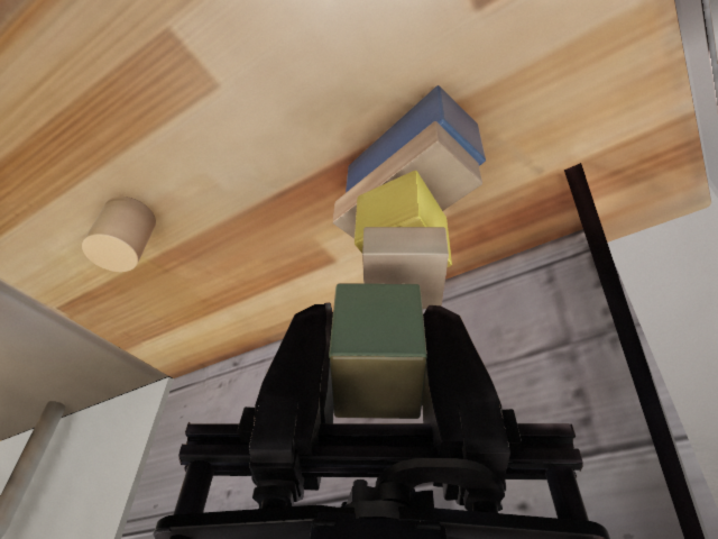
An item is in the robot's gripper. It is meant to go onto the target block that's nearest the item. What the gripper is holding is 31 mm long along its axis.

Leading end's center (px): x=377, y=315
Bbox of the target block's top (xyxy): [361, 254, 449, 310]
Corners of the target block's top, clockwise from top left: x=361, y=254, x=449, y=254, x=441, y=310, x=364, y=309
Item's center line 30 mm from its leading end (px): x=377, y=388
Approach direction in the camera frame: [0.04, -0.74, 0.68]
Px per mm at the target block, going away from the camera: 1.8
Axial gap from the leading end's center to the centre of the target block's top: 14 mm
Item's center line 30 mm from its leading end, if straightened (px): x=376, y=395
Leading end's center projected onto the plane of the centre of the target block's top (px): x=378, y=284
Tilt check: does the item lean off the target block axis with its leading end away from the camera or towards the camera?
Away
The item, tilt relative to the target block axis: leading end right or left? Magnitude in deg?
Left, 1°
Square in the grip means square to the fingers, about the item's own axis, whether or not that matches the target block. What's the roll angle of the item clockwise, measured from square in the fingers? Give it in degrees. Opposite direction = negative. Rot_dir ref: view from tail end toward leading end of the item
0
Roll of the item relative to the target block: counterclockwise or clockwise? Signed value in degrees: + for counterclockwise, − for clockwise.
-1
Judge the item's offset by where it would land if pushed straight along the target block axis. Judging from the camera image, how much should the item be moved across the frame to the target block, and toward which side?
9 mm toward the right
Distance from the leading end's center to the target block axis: 9 mm
